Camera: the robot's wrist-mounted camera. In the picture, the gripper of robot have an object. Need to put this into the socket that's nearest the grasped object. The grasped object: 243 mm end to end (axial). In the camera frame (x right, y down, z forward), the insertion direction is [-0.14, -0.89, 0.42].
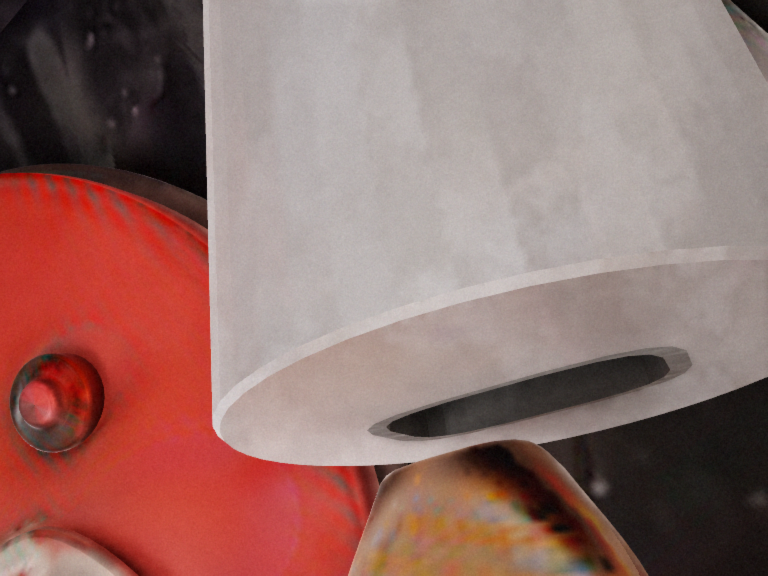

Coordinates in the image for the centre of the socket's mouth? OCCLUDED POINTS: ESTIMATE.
(522, 402)
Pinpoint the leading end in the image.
(469, 467)
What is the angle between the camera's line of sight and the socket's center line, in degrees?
78°
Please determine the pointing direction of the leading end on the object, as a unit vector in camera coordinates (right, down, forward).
[-0.05, -0.78, 0.62]
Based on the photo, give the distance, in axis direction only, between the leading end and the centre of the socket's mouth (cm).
0.6 cm
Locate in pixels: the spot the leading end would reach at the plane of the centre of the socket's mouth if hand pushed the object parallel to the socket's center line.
(458, 410)
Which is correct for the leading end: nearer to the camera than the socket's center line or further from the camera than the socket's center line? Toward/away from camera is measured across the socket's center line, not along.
Nearer
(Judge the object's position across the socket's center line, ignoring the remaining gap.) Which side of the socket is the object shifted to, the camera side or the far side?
The camera side, 2 mm.
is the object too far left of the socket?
yes
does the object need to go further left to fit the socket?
no
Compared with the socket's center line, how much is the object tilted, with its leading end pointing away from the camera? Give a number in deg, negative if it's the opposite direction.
14
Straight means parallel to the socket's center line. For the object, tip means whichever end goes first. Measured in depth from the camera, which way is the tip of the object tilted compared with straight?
Away from the camera
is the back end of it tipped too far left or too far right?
left
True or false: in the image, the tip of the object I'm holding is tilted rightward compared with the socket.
True
